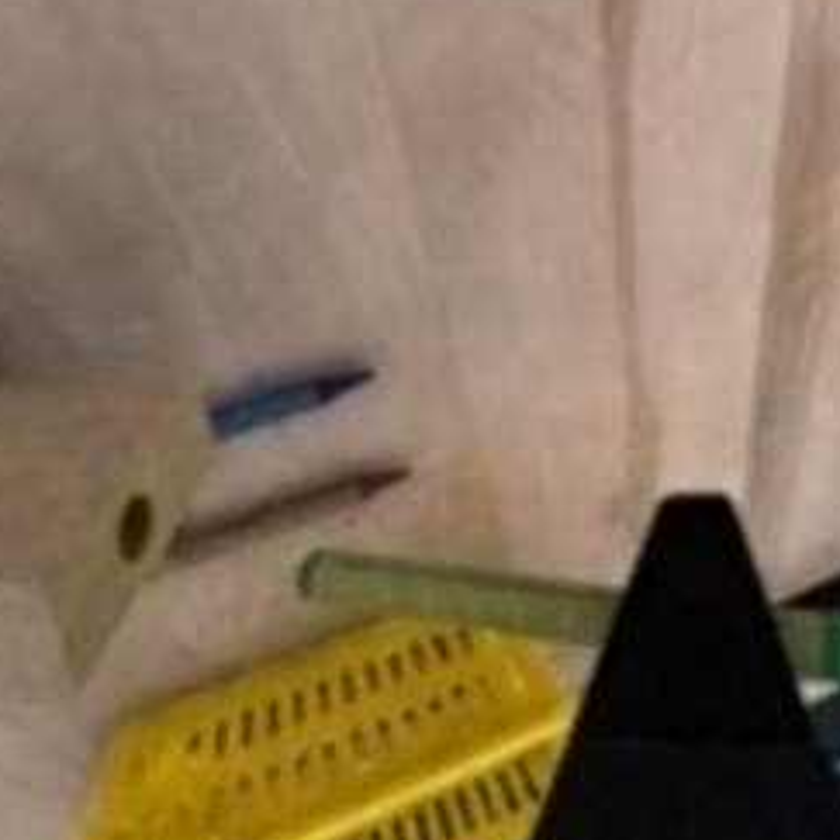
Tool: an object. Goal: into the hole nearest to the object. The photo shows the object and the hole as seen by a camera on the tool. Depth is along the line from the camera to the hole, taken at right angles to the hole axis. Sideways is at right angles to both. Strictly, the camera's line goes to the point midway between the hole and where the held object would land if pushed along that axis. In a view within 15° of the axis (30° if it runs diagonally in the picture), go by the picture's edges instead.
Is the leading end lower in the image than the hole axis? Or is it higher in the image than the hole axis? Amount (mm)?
lower, 9 mm

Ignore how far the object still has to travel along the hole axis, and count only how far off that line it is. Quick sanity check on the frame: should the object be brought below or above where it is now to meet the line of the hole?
Above

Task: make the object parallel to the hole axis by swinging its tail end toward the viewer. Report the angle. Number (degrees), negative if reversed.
-19

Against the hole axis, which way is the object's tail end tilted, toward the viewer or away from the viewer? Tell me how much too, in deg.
toward, 19°

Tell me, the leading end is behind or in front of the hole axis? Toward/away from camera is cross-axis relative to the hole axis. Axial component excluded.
in front

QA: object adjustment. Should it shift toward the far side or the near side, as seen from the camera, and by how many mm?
Far side, 4 mm

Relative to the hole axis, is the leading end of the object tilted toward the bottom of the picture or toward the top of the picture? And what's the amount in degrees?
up, 10°

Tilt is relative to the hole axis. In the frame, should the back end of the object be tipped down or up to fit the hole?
up

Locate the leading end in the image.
(310, 575)

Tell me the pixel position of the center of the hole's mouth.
(136, 527)

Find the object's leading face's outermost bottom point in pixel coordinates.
(305, 602)

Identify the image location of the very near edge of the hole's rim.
(118, 528)

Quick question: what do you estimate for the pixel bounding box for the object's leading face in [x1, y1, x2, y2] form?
[294, 548, 326, 602]

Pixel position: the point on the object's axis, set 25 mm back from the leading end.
(455, 595)

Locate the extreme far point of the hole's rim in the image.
(152, 527)

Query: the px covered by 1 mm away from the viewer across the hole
3.1

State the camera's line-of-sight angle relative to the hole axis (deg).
64°

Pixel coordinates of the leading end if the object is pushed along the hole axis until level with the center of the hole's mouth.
(115, 593)
